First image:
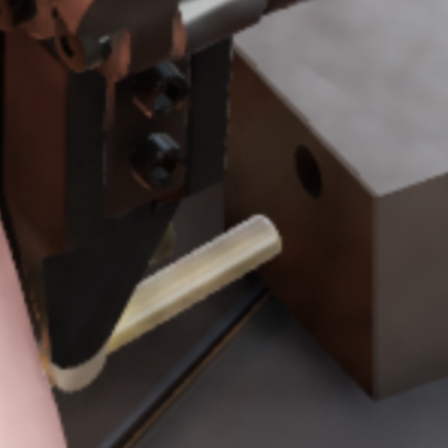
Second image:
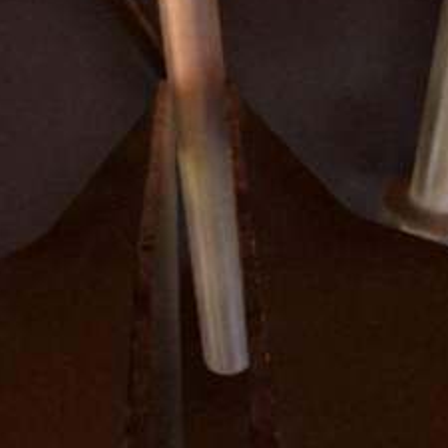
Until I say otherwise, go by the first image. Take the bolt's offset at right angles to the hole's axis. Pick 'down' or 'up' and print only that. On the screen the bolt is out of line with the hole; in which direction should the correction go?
up
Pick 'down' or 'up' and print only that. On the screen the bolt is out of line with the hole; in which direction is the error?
down
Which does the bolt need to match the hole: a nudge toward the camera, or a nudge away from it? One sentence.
It needs a nudge away from the camera.
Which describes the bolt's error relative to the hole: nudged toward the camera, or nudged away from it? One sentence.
It's nudged toward the camera.
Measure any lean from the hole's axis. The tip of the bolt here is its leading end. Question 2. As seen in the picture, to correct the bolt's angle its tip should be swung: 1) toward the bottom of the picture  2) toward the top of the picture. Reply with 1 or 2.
1
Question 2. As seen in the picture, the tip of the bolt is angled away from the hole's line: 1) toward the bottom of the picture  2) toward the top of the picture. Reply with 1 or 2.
2
